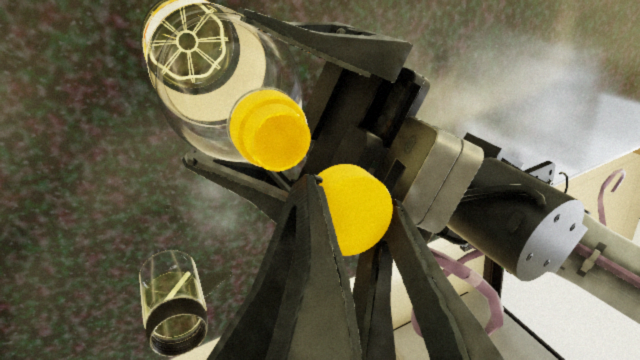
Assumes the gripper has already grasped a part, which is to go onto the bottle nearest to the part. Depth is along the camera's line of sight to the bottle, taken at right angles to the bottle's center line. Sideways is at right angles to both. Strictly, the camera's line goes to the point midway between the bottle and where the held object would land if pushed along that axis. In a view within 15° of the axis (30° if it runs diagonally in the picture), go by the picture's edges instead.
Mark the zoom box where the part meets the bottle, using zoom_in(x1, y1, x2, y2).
zoom_in(200, 70, 400, 270)
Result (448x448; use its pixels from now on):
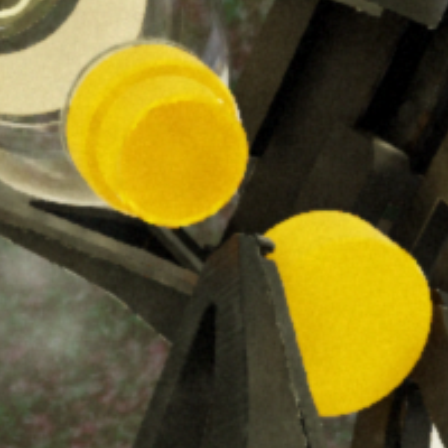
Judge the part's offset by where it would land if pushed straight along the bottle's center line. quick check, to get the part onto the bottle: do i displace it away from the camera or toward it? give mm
toward the camera, 16 mm
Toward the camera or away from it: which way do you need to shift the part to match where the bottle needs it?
Toward
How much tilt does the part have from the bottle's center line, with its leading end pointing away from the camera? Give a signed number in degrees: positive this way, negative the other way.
7
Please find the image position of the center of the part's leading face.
[313, 298]
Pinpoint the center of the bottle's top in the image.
[183, 163]
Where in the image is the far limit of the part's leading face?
[365, 351]
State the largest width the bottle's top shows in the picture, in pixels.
143 px
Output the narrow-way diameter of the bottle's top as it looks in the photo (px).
125 px
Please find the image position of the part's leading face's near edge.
[256, 239]
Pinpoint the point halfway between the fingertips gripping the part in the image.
[331, 286]
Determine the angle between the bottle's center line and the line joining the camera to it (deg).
28°
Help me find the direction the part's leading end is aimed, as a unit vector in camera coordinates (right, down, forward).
[-0.35, -0.34, 0.88]
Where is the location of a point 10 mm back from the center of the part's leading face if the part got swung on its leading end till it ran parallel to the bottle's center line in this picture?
[343, 329]
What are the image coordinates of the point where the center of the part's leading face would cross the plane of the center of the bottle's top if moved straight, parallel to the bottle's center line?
[237, 219]
